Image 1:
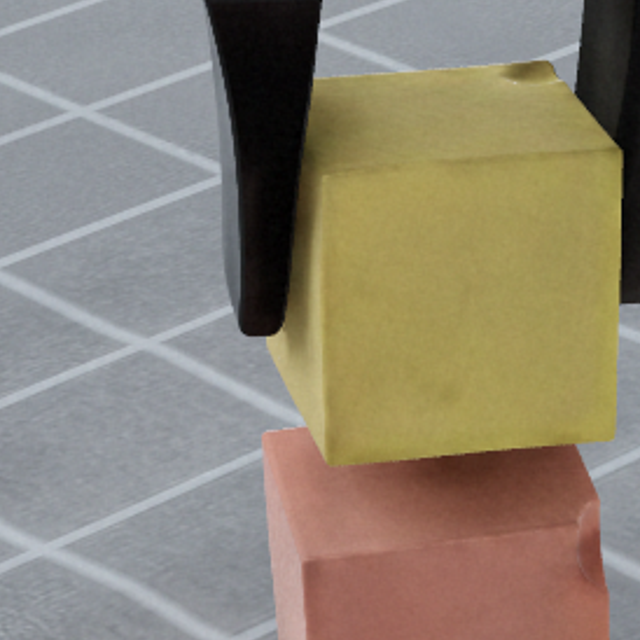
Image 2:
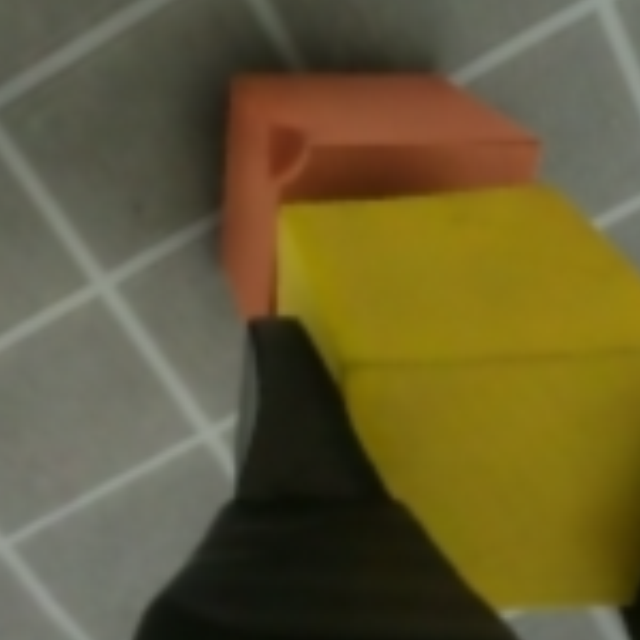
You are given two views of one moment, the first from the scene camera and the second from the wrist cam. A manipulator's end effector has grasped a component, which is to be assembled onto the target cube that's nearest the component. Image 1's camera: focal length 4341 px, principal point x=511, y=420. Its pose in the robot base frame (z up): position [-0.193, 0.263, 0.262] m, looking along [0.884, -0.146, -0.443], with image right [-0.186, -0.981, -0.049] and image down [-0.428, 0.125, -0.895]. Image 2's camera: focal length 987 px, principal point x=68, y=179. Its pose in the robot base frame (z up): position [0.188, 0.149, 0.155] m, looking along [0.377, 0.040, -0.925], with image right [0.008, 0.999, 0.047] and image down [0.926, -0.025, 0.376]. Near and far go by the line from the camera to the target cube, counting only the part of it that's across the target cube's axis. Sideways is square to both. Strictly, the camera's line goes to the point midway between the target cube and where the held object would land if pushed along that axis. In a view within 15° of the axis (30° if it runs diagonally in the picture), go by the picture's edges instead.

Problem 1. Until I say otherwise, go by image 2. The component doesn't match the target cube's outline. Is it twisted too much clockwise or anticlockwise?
anticlockwise
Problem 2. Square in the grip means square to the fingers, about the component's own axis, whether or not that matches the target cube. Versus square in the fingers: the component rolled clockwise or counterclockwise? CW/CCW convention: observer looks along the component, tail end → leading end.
Counterclockwise
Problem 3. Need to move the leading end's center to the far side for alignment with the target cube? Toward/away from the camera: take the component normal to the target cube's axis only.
No
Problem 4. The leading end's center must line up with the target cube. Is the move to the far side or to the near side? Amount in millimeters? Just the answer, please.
Near side, 1.4 mm
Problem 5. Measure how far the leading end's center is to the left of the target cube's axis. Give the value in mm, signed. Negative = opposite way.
3.4
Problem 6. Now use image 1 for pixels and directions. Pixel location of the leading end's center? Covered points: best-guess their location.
x=438, y=395
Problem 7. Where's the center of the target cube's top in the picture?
x=431, y=471
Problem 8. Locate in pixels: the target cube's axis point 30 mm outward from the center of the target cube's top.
x=416, y=233
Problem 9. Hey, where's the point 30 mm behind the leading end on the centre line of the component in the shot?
x=444, y=151
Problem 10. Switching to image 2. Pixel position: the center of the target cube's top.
x=399, y=261
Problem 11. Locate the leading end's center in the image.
x=404, y=311
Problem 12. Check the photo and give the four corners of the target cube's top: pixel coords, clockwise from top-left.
x=281, y=145, x=547, y=139, x=505, y=365, x=263, y=373
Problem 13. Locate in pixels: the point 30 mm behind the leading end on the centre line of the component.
x=483, y=461
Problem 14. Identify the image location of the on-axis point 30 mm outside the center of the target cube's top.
x=496, y=384
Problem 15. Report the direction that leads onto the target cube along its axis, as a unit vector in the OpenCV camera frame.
[-0.05, -0.38, 0.93]
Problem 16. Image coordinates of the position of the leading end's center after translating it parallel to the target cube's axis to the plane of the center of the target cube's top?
x=384, y=282
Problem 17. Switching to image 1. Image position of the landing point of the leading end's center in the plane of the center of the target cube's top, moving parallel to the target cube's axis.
x=442, y=457
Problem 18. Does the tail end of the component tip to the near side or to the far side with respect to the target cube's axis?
Far side
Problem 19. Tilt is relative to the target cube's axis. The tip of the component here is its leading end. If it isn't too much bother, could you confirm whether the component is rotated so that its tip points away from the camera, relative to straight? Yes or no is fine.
No
